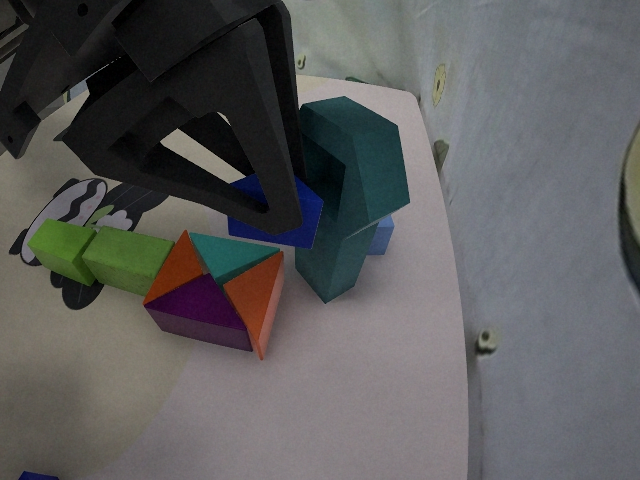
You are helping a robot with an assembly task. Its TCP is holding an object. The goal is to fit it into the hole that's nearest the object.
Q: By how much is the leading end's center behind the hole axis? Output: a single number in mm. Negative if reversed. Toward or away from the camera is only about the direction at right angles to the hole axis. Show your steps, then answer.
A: Leading end at x=297, y=206, hole at x=319, y=177
Gap along the axis ≈ 10.4 mm
Pushed straight in, it lands at x=317, y=198
Its miss has a component of 9.4 px away from the viewer
Scale that way ≈ 1.17 px/mm
Offset = 9.4 / 1.17 = 8.0 mm
Answer: 8.0
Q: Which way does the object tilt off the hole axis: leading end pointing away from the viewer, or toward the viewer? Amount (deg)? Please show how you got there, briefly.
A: Leading end at x=297, y=206
20 mm back along its center line: x=258, y=224
If it were straight, that would be at x=255, y=224
The difference has a component of 1.5 px toward the viewer
At about 0.74 px/mm, that's 1.5 / 0.74 = 2.0 mm
Its tail end leans asin(2.0 / 20) = 6° that way, so its leading end points away from the viewer
Answer: 6 degrees away
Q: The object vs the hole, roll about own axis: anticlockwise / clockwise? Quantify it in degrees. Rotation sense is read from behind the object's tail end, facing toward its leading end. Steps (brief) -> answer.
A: Across its leading end, its midline runs from x=278, y=188 to x=318, y=226
Matched to the hole, that would run from x=278, y=190 to x=318, y=224
So it's rolled about 5° clockwise
Answer: 5 degrees clockwise
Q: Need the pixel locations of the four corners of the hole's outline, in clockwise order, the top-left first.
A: x=301, y=132, x=346, y=165, x=336, y=223, x=299, y=187
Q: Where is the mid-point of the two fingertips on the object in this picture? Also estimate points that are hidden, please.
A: x=292, y=210
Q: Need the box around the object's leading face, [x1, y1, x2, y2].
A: [276, 162, 325, 248]
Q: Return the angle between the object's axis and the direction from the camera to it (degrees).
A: 59
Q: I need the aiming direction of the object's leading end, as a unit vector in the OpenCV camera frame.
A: [0.74, -0.41, 0.53]
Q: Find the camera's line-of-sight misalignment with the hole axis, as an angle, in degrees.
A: 59
